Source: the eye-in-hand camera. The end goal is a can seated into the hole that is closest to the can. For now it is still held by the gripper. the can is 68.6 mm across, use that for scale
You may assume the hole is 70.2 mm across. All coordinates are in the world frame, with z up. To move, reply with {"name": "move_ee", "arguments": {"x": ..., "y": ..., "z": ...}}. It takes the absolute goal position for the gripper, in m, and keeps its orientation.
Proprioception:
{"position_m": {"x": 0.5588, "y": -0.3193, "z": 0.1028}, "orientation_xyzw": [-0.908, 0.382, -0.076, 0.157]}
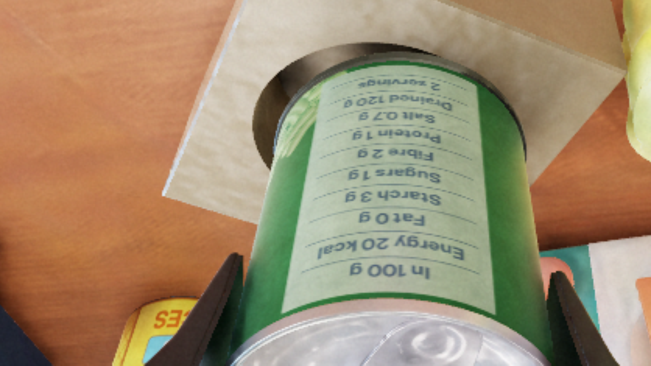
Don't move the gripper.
{"name": "move_ee", "arguments": {"x": 0.5588, "y": -0.3193, "z": 0.1028}}
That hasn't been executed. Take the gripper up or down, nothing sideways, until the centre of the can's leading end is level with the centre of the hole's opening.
{"name": "move_ee", "arguments": {"x": 0.5588, "y": -0.3193, "z": 0.0975}}
